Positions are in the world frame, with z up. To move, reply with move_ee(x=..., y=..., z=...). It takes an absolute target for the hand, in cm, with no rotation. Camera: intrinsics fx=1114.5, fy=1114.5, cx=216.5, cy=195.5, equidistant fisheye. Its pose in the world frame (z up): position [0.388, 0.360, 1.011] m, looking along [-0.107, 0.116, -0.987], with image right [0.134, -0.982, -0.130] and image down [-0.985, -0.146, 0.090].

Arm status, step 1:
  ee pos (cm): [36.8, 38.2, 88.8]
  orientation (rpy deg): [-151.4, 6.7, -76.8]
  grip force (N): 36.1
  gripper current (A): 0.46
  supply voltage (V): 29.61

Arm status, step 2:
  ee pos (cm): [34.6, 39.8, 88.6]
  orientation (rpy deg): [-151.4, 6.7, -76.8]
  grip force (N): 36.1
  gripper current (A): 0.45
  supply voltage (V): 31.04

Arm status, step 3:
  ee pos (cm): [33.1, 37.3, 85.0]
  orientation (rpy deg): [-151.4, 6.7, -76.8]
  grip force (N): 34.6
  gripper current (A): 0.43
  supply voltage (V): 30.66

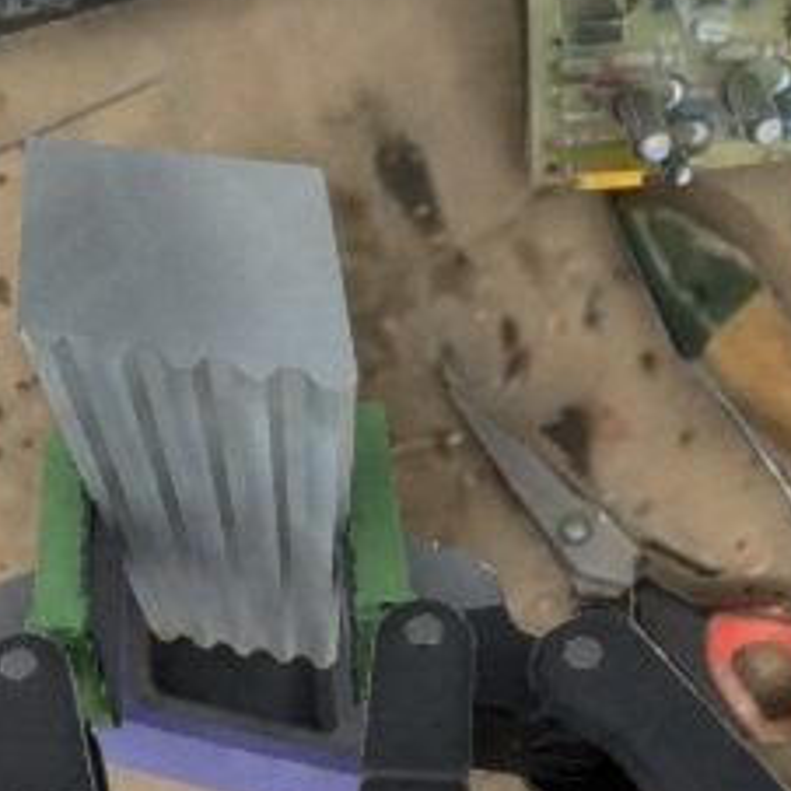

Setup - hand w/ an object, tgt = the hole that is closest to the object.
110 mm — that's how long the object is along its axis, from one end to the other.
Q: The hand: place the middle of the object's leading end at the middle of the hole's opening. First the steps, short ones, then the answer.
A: Now at [33.1, 37.3, 85.0]
Move by [-1.1, -0.2, 0.4]
x: 33.1 - 1.1 = 32.0
y: 37.3 - 0.2 = 37.1
z: 85.0 + 0.4 = 85.4
So: move_ee(x=32.0, y=37.1, z=85.4)
